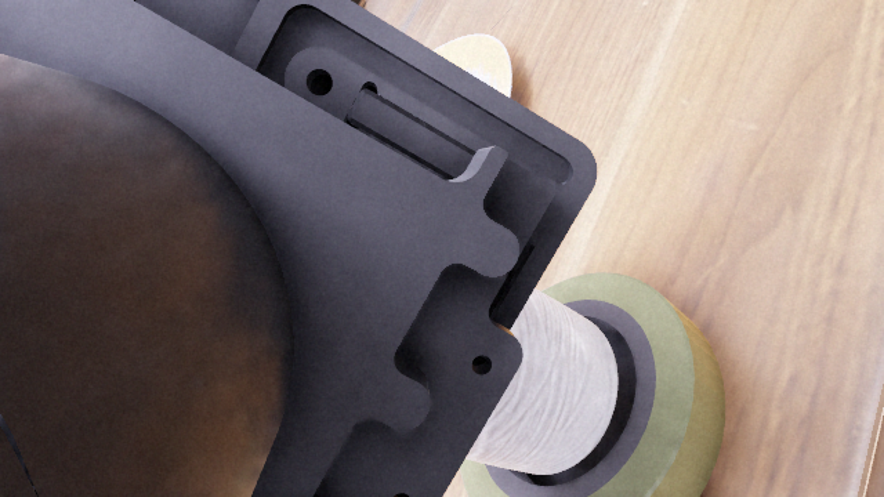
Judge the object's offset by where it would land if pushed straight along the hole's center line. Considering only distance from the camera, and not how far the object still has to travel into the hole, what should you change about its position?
Move it farther from the camera

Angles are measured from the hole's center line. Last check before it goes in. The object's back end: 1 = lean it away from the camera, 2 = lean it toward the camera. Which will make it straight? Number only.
1

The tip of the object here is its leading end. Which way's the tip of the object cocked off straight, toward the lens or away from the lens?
Away

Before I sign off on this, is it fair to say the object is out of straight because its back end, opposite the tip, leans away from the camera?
No

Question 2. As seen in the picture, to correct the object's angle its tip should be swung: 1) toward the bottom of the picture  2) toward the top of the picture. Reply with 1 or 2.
1

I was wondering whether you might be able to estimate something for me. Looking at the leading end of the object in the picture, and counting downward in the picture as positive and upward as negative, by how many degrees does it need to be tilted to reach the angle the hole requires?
+7°

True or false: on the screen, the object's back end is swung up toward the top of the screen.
False
